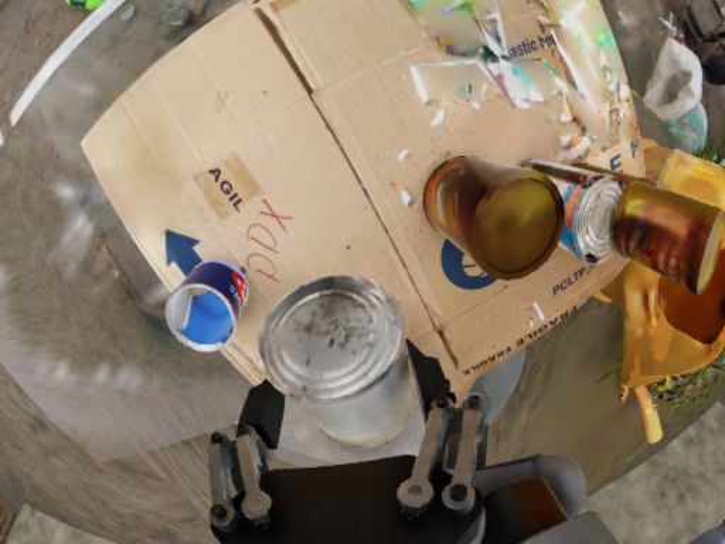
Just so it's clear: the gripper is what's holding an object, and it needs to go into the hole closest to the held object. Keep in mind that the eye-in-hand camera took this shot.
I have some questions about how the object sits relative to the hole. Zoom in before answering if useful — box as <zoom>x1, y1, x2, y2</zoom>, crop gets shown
<zoom>220, 250, 470, 500</zoom>
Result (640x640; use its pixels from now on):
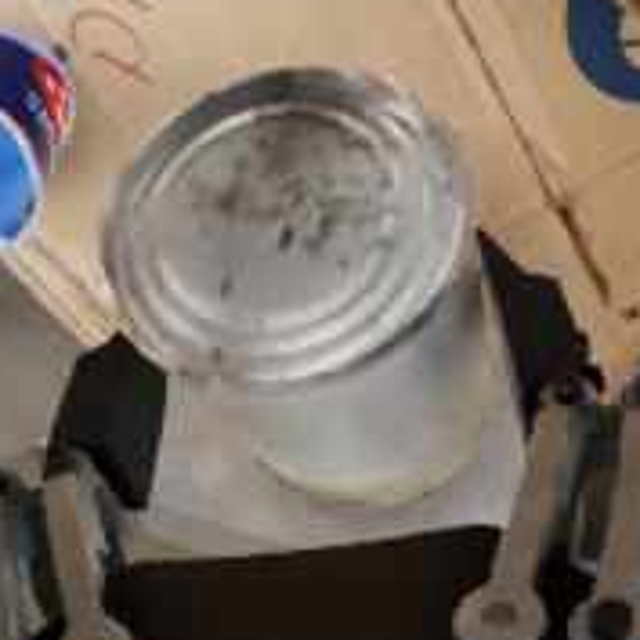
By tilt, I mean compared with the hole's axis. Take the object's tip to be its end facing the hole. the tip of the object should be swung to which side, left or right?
left
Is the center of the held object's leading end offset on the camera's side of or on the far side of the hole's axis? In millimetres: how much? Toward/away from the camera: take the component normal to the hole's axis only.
8 mm to the camera's side
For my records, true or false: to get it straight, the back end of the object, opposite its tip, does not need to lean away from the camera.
False
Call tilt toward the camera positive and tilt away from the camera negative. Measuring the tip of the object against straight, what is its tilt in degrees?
-7°
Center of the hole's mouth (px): (359, 400)
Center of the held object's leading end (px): (364, 385)
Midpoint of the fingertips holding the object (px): (320, 256)
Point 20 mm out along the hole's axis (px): (365, 374)
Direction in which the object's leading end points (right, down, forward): [0.16, 0.68, 0.71]
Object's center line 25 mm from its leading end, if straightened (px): (372, 345)
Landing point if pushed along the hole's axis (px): (355, 423)
